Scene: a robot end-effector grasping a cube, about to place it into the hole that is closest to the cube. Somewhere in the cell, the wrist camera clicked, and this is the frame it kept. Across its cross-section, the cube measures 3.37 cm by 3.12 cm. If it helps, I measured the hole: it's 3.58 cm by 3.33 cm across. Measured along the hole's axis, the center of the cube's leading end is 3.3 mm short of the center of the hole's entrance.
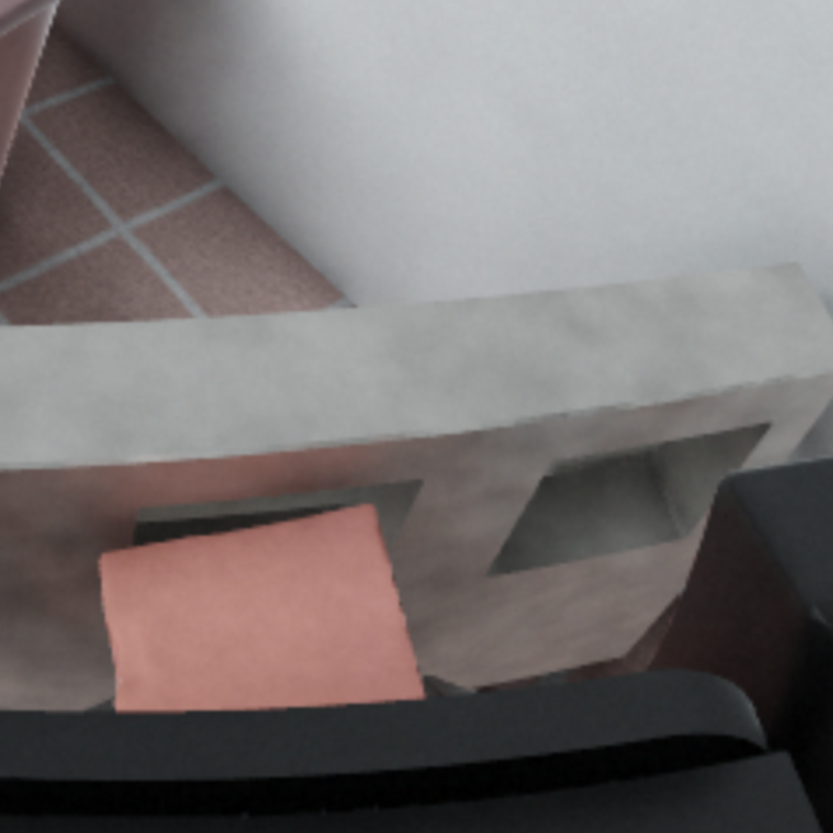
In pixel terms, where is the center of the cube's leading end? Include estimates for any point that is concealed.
(248, 583)

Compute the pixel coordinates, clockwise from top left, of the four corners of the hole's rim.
(137, 507), (424, 478), (371, 595), (124, 622)

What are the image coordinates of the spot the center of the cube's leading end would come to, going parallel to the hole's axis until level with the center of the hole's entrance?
(243, 561)

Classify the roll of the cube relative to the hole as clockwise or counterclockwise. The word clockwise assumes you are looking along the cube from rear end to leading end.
counterclockwise

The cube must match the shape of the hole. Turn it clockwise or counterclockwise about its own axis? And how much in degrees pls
13 deg clockwise

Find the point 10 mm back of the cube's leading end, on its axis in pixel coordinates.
(261, 650)

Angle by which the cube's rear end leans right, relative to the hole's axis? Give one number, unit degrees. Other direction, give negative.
-1

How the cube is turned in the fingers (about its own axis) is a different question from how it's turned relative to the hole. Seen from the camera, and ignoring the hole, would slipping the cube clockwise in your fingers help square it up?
Yes

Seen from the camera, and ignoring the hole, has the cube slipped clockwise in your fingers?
No

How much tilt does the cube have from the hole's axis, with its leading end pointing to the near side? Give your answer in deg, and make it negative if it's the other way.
-3

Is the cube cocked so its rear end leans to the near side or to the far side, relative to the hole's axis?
near side

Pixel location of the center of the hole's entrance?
(266, 557)

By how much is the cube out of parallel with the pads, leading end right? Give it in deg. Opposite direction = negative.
-8
